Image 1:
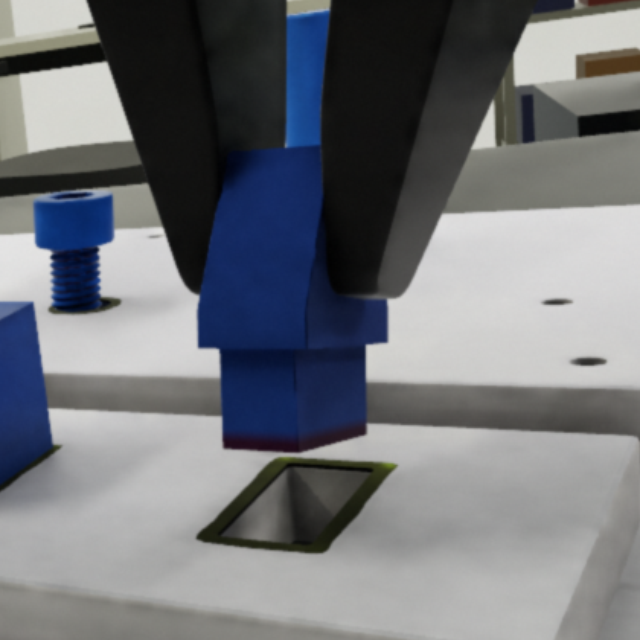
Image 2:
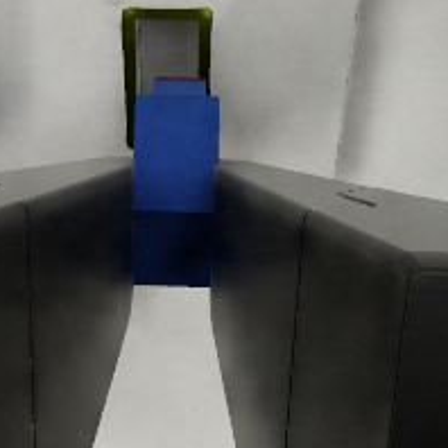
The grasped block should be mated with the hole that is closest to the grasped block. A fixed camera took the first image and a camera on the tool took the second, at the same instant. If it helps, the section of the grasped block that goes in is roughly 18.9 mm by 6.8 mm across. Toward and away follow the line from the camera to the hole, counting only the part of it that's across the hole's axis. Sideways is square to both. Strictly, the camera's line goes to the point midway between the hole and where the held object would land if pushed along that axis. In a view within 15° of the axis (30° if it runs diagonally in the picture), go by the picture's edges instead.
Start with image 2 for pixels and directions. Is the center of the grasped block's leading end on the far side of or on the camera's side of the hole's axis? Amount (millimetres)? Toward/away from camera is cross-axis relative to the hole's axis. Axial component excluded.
Far side, 4.1 mm
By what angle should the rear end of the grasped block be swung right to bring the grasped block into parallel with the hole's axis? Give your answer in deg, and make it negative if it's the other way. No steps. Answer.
1
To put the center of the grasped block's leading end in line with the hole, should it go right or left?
Left
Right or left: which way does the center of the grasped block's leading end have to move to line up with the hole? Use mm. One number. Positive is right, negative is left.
-1.9
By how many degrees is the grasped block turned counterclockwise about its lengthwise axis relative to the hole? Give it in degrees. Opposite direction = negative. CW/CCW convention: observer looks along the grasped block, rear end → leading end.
-1
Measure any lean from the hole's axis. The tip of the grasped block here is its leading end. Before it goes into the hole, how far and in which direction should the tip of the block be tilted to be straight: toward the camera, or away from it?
13° toward the camera
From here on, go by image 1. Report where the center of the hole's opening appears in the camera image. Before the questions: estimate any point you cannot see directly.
x=298, y=500
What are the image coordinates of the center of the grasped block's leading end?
x=296, y=442
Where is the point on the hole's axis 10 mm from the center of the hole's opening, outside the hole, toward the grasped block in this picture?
x=289, y=400
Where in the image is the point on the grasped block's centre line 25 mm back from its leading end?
x=294, y=167
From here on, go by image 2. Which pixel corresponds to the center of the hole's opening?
x=166, y=83
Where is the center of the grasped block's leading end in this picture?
x=177, y=141
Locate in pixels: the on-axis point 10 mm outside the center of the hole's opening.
x=164, y=129
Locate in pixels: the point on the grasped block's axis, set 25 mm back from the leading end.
x=171, y=242
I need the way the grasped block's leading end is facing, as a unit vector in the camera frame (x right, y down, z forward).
[0.00, -0.43, 0.90]
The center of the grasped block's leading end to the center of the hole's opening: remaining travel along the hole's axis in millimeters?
7.4 mm
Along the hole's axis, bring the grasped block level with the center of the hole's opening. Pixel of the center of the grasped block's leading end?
x=179, y=108
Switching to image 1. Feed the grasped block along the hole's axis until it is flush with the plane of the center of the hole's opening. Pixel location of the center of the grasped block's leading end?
x=302, y=518
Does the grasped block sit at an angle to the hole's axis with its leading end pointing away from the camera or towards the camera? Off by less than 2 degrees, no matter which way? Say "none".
Towards
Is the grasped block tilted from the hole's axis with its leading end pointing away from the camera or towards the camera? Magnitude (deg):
Towards, 12 degrees
